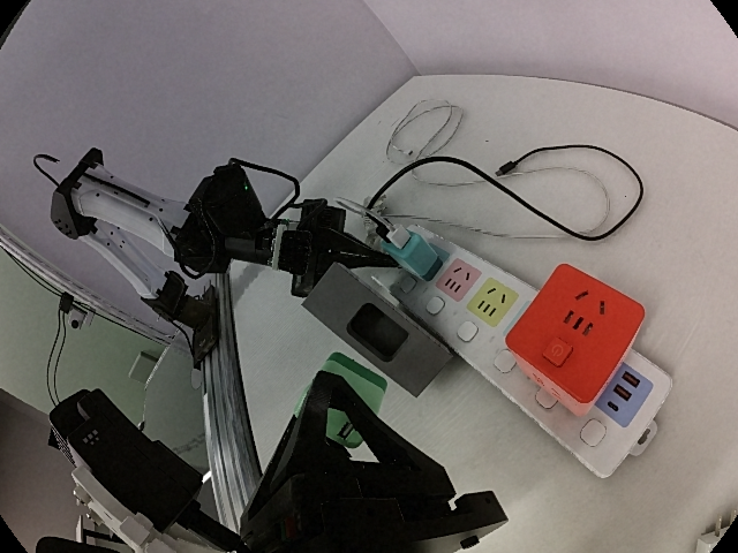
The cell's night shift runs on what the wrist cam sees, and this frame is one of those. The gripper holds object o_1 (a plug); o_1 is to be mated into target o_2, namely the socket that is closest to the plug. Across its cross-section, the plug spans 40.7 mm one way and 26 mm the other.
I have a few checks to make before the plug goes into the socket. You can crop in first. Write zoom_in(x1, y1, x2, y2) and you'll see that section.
zoom_in(250, 270, 440, 460)
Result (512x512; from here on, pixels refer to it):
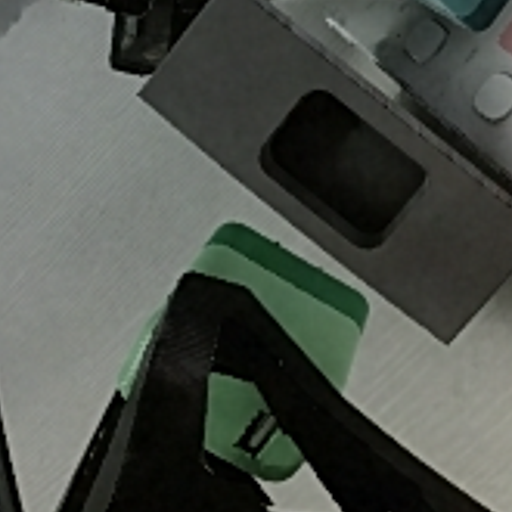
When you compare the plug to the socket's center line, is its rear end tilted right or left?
left
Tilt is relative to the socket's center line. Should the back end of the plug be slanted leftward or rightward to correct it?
It should be slanted rightward.
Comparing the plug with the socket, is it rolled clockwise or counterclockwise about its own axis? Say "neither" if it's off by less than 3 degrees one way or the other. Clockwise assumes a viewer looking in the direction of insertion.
counterclockwise
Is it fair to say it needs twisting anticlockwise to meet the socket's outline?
No
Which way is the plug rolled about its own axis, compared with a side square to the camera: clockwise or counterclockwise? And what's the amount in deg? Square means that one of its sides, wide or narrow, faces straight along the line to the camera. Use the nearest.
5 degrees clockwise
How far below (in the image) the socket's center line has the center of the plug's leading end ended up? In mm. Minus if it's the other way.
+19.6
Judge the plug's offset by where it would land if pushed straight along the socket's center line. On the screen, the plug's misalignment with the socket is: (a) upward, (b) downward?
(b) downward
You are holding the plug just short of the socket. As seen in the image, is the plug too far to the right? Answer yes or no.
No
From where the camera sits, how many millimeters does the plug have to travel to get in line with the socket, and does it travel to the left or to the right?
9.8 mm, to the right
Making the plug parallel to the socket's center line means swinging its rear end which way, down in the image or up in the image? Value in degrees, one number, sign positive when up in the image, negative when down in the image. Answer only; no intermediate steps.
+14
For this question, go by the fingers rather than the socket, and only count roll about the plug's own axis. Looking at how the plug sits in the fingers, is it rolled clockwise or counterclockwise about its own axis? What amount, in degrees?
2 degrees counterclockwise
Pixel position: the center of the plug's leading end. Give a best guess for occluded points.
(295, 261)
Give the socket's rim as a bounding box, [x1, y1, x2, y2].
[249, 80, 437, 258]
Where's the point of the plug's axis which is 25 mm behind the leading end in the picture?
(268, 313)
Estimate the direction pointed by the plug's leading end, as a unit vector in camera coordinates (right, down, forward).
[0.22, -0.21, 0.95]
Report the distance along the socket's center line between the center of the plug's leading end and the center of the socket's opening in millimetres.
Can't tell exactly when looking along the axis: probably 15 to 39 mm. A side view would settle it.
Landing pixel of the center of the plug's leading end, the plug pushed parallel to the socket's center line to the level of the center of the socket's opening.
(308, 236)
